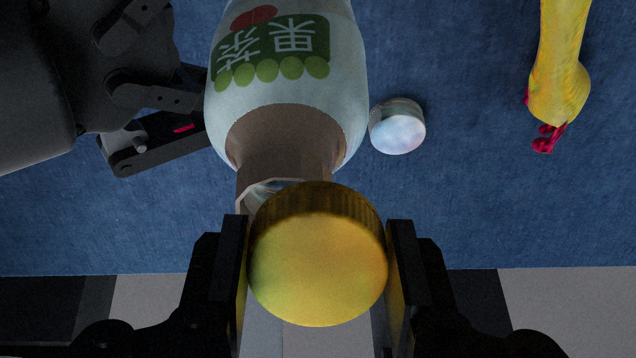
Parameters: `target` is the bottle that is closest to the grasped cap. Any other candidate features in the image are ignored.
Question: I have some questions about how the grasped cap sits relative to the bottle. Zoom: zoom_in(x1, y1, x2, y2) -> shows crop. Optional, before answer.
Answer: zoom_in(160, 38, 480, 358)
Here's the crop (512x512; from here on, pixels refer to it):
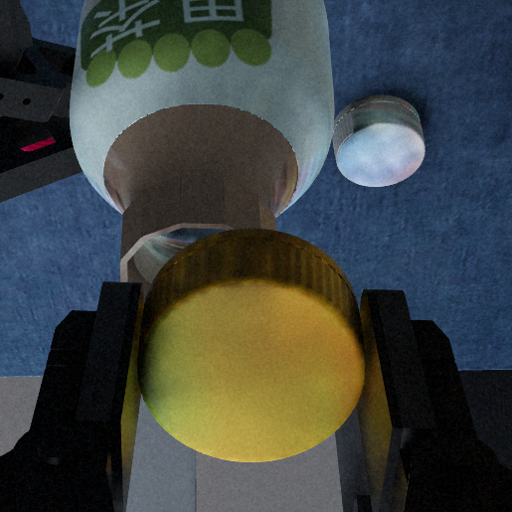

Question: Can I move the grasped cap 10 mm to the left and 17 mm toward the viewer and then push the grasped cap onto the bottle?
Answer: No. That move goes the wrong way. Swing the grasped cap's back end 19.7° away from the viewer, pivoting on its leading end. Shift the grasped cap 10 mm to the left and 17 mm away from the viewer. Then push it straight on.
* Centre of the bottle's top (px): (199, 276)
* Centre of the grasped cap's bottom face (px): (250, 321)
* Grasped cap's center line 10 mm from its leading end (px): (251, 353)
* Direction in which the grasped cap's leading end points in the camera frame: [-0.01, -0.47, 0.88]
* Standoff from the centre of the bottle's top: 25 mm
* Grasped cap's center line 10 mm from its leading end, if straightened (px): (253, 367)
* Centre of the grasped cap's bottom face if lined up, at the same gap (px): (199, 376)
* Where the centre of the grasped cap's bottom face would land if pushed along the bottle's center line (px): (246, 219)
